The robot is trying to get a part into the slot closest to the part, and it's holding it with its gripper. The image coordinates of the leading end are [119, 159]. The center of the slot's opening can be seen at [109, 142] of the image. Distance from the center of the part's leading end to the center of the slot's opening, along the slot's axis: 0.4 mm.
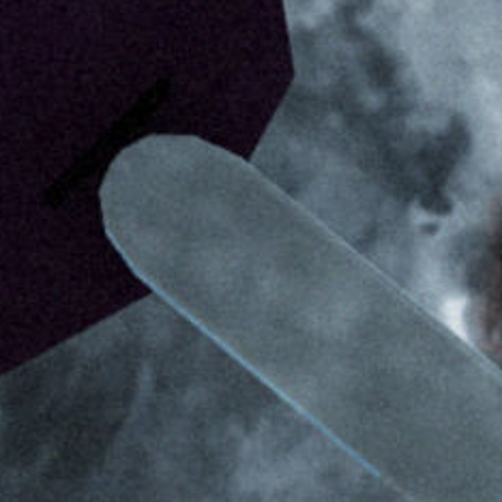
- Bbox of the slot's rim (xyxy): [37, 71, 174, 213]
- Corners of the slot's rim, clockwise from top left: [37, 197], [166, 71], [174, 91], [51, 213]
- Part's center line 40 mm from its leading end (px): [431, 416]
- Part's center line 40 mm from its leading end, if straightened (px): [434, 414]
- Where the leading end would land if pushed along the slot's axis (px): [117, 156]
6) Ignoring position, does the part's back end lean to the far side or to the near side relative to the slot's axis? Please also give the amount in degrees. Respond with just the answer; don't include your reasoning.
Near side, 0.5°
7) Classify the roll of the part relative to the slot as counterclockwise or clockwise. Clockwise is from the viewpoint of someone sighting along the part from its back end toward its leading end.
Counterclockwise
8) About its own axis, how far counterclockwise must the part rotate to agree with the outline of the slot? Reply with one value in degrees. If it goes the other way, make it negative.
-4.7
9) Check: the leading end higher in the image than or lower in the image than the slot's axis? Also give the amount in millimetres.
Lower, 0.6 mm
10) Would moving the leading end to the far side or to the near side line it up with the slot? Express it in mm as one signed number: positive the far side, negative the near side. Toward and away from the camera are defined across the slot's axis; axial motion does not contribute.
-2.1
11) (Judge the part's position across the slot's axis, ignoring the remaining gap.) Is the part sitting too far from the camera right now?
Yes
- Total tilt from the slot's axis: 0.7°
